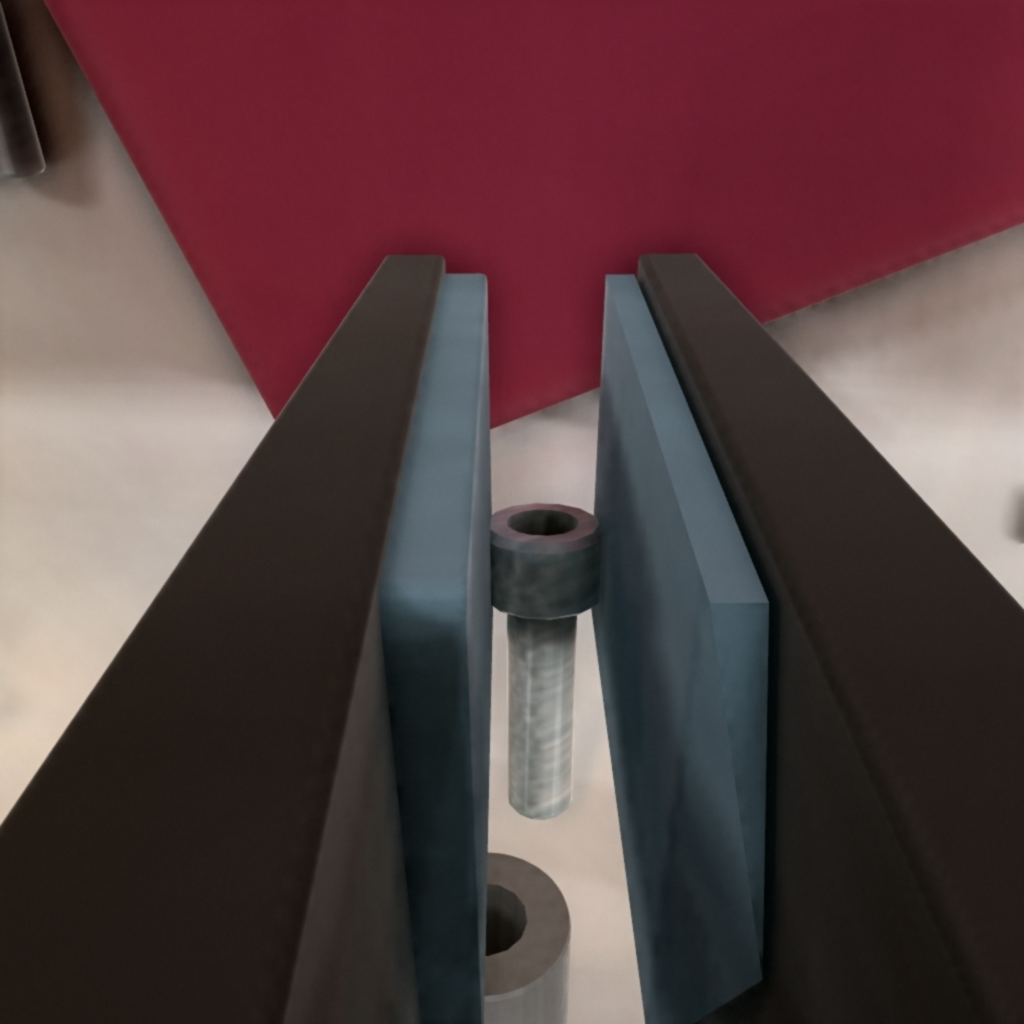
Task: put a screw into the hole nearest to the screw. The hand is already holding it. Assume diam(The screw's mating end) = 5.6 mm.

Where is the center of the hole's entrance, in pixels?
(483, 918)

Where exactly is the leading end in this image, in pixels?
(539, 801)

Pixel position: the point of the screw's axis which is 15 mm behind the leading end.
(541, 648)

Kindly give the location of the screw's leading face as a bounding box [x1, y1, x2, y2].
[508, 781, 571, 823]

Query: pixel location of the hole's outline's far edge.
(484, 883)

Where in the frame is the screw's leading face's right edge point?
(572, 801)

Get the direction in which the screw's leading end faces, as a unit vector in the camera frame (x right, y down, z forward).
[0.00, 0.94, 0.35]

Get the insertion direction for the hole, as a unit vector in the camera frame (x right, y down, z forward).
[0.00, 0.90, 0.43]

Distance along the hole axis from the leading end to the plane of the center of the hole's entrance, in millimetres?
14.5 mm

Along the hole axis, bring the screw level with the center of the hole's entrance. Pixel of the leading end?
(537, 919)

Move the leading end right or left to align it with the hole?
left

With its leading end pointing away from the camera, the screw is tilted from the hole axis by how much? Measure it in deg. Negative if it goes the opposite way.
-4.8

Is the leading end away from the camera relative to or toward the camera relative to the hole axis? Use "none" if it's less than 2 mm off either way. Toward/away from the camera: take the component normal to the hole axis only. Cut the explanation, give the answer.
none
